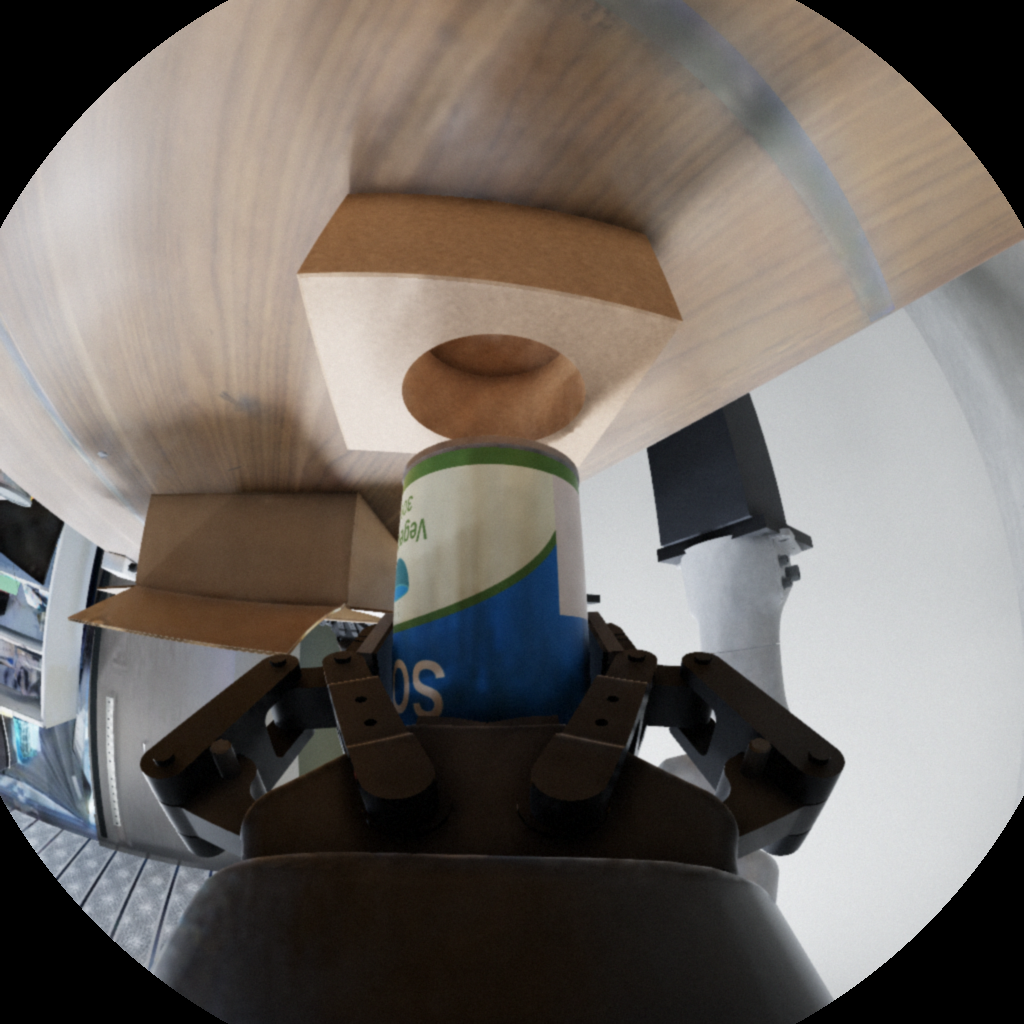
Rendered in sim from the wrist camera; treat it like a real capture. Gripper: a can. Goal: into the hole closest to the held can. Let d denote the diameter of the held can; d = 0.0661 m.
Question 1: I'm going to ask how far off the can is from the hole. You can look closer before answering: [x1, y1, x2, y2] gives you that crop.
[230, 320, 850, 940]
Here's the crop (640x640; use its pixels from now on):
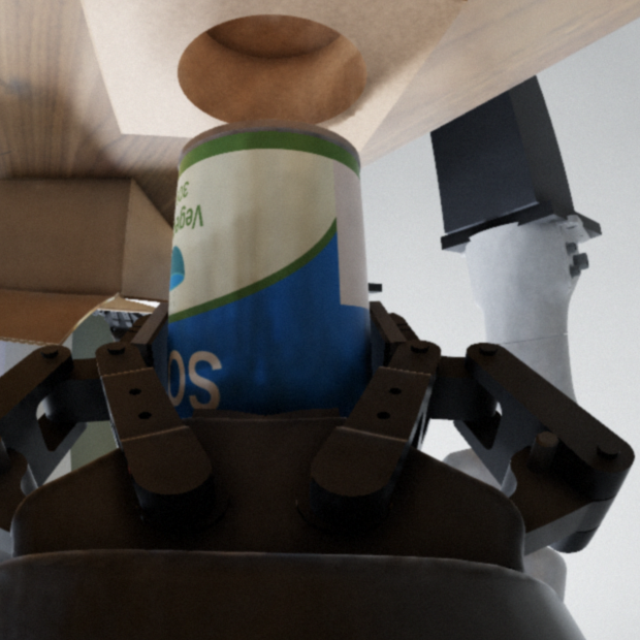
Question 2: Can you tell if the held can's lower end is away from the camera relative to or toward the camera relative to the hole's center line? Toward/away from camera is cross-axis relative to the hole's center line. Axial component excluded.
away
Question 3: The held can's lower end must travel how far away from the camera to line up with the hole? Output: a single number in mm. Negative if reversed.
-18
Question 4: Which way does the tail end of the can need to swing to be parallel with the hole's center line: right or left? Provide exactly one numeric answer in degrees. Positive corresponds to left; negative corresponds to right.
1
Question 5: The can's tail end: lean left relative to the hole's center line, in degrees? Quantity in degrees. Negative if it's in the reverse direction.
-1
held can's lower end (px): (269, 167)
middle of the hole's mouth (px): (271, 82)
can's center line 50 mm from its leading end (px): (269, 305)
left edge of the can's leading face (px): (180, 167)
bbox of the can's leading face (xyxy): [179, 118, 360, 200]
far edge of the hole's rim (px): (270, 129)
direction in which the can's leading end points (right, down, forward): [-0.01, -0.93, 0.37]
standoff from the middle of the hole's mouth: 25 mm
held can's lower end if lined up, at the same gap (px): (270, 143)
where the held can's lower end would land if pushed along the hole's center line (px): (270, 110)
